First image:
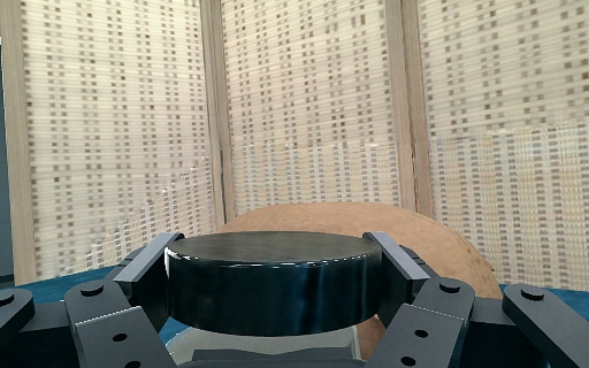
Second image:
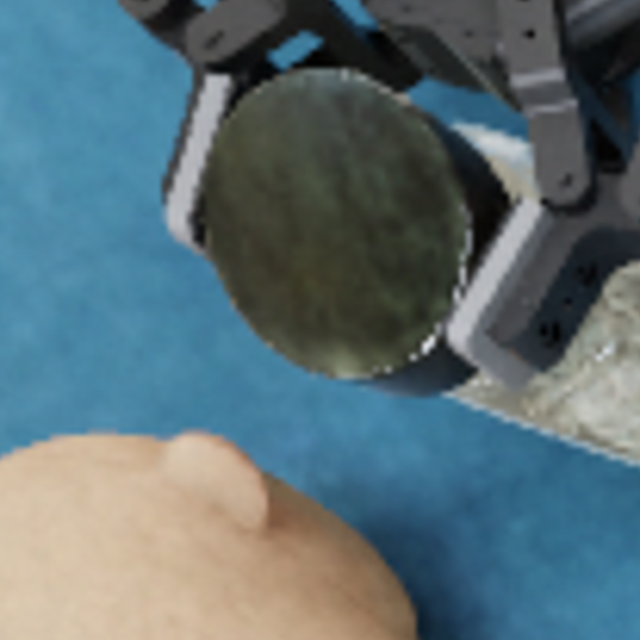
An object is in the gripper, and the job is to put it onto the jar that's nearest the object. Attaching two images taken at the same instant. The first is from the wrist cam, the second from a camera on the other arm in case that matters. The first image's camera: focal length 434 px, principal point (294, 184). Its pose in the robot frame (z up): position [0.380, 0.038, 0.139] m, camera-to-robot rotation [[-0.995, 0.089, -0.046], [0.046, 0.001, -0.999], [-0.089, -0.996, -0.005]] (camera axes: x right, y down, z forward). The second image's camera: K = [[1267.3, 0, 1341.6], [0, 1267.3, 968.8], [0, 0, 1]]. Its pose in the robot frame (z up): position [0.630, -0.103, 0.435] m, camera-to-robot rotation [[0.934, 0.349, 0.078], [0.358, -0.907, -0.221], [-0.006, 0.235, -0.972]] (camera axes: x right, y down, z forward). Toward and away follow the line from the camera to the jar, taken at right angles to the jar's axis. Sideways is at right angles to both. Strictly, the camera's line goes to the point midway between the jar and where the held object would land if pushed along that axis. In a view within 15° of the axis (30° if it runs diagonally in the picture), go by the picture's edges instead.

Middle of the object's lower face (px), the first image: (274, 299)
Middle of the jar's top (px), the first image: (261, 333)
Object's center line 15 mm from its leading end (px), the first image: (274, 250)
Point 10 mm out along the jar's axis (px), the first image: (258, 300)
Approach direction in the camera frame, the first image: [0.09, 1.00, 0.01]
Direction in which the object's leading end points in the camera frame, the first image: [0.00, 1.00, 0.01]
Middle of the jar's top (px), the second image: (445, 261)
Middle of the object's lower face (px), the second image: (397, 254)
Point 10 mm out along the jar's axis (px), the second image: (416, 248)
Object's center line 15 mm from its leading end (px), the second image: (342, 230)
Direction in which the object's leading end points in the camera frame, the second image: [0.09, -0.19, 0.98]
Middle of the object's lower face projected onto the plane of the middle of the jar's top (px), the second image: (424, 266)
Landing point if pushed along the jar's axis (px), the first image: (276, 328)
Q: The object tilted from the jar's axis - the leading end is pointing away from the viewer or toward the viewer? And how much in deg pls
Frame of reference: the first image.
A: Away, 1 degree
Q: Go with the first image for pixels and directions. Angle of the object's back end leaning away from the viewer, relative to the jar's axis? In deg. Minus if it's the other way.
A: -1
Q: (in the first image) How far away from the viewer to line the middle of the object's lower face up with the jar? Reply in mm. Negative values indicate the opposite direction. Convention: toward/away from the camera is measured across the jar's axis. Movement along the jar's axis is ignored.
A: -2.6
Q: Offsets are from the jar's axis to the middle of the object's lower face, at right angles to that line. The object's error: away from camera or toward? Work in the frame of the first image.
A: Away from the camera.
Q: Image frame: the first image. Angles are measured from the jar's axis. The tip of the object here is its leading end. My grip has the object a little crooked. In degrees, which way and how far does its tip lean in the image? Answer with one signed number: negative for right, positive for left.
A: 5°
